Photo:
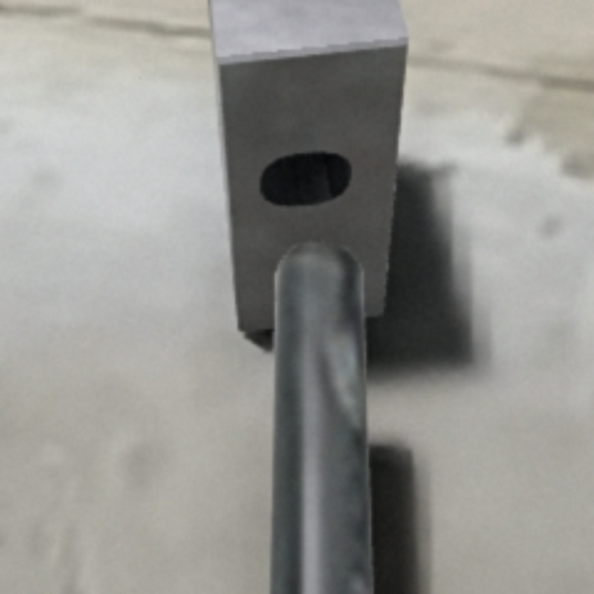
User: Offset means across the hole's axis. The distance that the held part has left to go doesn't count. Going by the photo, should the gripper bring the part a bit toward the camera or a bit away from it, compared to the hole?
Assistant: A bit away from the camera, 0.8 mm.
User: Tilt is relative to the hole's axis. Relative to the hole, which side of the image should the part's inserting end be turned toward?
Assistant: Left
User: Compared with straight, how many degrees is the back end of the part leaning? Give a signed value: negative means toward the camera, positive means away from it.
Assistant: +5°
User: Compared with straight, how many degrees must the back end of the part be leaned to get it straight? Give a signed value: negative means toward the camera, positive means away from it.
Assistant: -5°
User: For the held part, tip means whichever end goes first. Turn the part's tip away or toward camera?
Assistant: away
